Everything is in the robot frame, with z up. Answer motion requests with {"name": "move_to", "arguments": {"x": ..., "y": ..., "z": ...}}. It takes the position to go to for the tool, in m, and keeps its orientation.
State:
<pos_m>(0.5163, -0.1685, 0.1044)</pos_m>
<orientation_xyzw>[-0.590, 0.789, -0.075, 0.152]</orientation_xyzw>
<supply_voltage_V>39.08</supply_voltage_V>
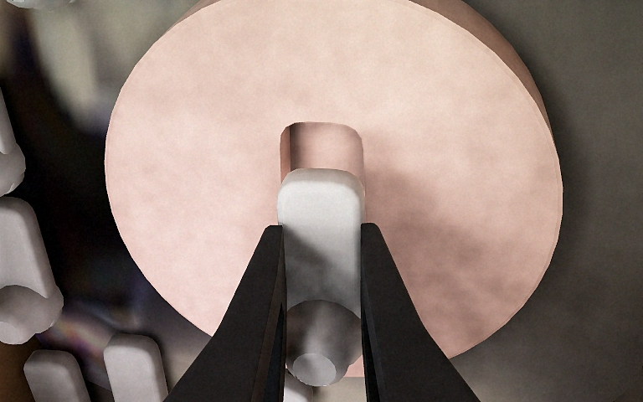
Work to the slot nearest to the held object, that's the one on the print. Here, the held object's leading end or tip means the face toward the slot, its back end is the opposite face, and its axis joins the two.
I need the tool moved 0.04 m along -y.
{"name": "move_to", "arguments": {"x": 0.5163, "y": -0.2085, "z": 0.1044}}
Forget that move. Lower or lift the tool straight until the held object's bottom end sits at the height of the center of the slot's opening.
{"name": "move_to", "arguments": {"x": 0.5163, "y": -0.1685, "z": 0.0844}}
